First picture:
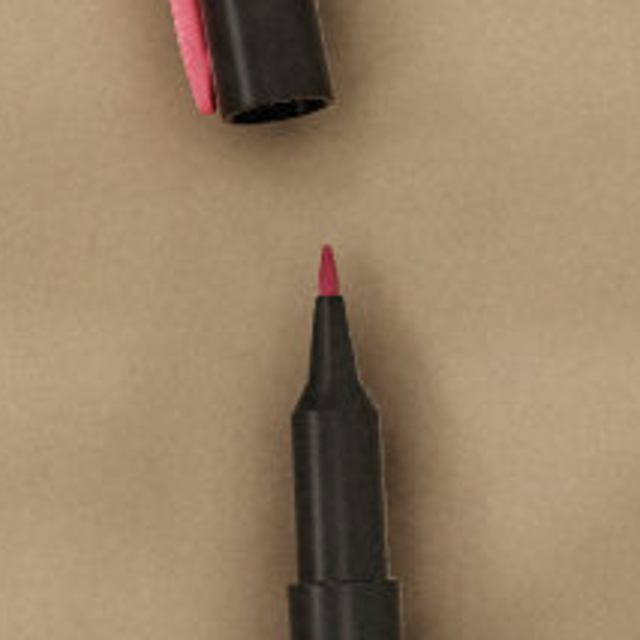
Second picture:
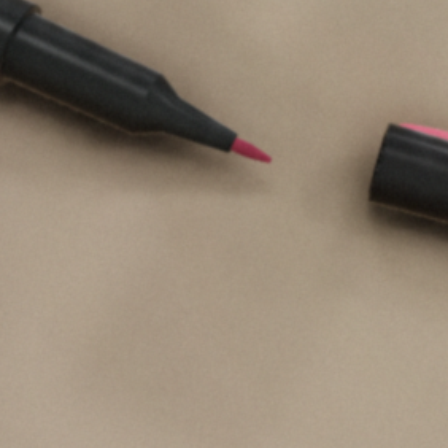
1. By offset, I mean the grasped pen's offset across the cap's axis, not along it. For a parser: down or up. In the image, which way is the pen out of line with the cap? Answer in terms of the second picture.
down
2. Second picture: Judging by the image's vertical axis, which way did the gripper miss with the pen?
Down
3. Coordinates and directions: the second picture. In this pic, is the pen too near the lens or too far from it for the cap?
Too far
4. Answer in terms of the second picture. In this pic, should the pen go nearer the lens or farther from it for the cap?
Nearer
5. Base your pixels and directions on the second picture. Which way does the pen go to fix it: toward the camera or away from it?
Toward the camera, 1 mm.
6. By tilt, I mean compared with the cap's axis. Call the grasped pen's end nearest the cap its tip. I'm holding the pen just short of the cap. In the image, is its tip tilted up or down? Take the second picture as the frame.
Down
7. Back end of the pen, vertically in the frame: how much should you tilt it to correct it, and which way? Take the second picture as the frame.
10°, down
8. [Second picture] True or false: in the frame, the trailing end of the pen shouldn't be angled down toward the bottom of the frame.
False
